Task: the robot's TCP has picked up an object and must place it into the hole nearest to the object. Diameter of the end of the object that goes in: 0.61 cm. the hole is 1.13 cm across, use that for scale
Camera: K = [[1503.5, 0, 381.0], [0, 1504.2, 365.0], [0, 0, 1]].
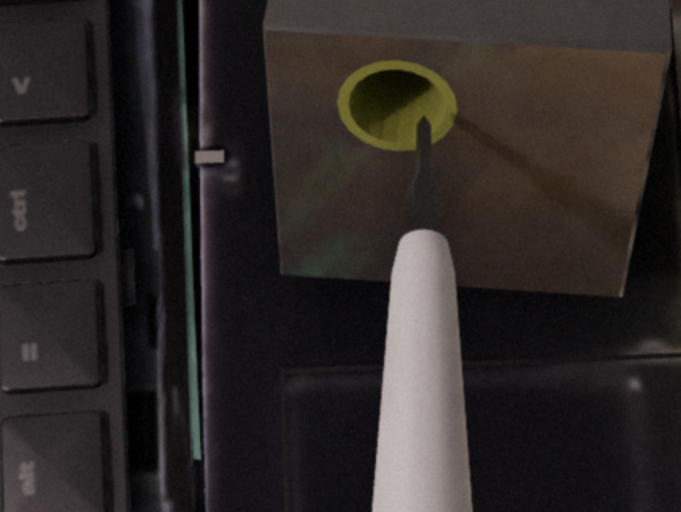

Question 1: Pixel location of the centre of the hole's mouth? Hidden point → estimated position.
(397, 107)
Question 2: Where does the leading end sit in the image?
(424, 114)
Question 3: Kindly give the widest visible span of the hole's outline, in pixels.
97 px
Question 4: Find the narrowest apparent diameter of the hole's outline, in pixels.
73 px
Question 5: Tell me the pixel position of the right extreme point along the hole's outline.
(445, 112)
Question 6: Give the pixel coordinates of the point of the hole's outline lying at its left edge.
(348, 101)
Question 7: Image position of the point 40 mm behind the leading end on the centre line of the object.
(422, 408)
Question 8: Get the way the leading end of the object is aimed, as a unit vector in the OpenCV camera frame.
[0.02, -0.81, 0.58]
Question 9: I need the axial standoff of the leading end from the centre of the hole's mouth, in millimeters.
3 mm
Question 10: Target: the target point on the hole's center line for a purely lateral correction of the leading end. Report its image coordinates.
(395, 123)
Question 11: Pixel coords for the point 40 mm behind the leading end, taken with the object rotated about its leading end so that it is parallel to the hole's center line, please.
(396, 395)
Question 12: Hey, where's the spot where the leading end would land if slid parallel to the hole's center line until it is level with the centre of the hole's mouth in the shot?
(425, 98)
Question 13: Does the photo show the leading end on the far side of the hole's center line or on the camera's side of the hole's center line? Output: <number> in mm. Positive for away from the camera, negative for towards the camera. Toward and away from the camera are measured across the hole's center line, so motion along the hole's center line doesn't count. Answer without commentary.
-2
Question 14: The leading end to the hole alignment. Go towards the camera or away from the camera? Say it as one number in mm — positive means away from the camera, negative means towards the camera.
2
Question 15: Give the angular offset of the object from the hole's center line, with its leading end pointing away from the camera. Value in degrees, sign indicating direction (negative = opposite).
-2
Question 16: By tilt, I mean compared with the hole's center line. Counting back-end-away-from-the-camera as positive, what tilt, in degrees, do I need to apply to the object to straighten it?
-2 degrees
